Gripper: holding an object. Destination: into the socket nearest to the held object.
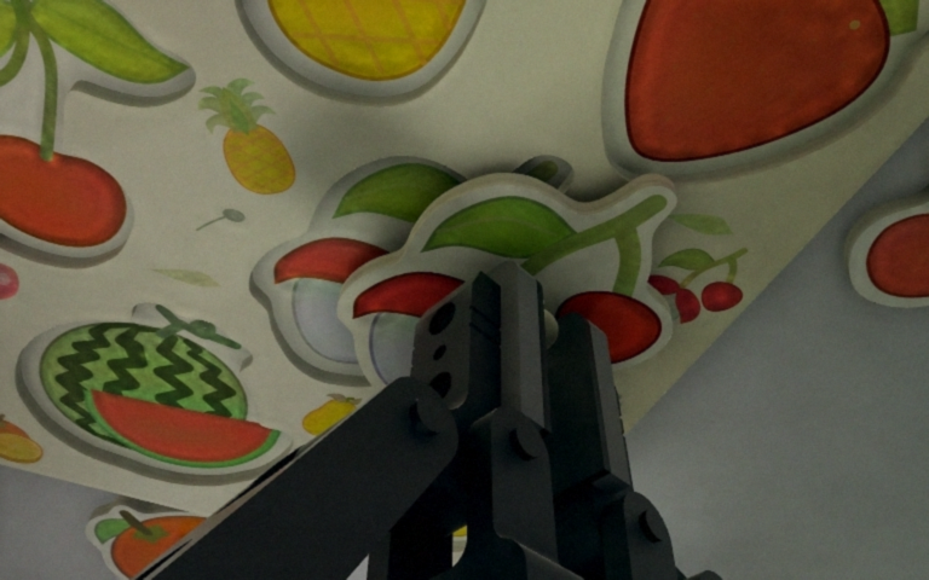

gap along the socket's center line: 4 mm
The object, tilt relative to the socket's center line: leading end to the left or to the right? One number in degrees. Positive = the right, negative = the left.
1
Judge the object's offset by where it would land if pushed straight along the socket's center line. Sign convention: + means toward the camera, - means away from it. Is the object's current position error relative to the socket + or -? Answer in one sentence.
The error is +.
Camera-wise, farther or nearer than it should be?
Nearer
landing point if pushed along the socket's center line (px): [506, 278]
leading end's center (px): [506, 292]
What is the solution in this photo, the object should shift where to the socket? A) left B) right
A
